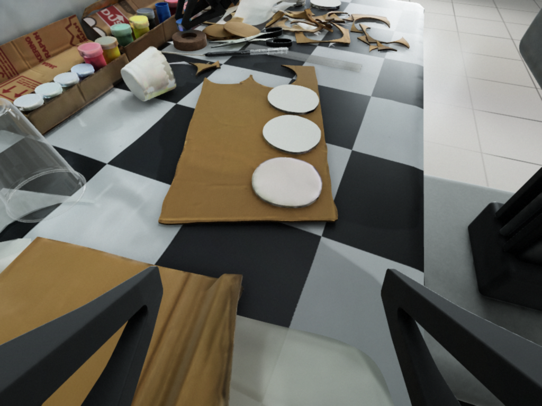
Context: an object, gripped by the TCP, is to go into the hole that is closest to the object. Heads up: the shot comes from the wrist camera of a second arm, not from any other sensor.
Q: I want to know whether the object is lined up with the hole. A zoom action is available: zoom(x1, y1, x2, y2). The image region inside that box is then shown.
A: zoom(130, 0, 230, 100)
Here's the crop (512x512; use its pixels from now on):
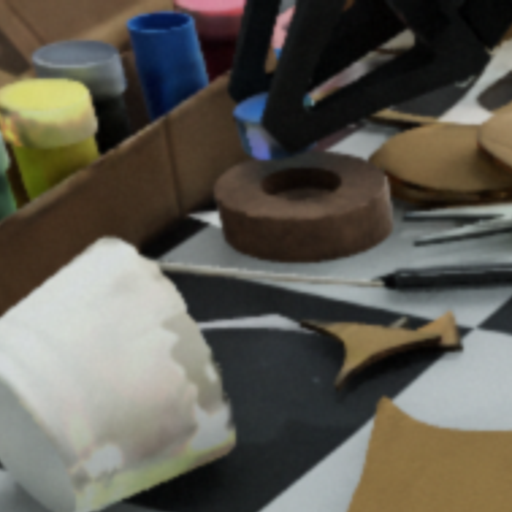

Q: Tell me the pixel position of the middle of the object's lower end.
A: (282, 142)

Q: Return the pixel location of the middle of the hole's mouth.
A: (301, 183)

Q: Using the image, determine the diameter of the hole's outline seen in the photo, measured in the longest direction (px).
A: 83

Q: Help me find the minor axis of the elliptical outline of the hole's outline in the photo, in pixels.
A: 32

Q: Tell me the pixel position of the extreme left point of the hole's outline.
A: (259, 186)

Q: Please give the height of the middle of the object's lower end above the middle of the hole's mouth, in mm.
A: 8.1

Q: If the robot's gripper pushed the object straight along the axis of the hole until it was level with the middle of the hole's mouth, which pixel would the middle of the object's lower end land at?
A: (287, 166)

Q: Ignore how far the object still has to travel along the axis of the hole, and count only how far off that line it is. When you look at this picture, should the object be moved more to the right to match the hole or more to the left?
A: right

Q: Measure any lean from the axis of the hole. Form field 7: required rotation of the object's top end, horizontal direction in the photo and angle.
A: Right, 6°

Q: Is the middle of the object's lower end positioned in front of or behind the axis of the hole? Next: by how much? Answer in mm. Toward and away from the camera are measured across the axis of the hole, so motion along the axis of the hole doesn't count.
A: Hard to tell from this view: somewhere between 14.0 mm behind and 24.0 mm behind. I'd look again from closer, or from another side.
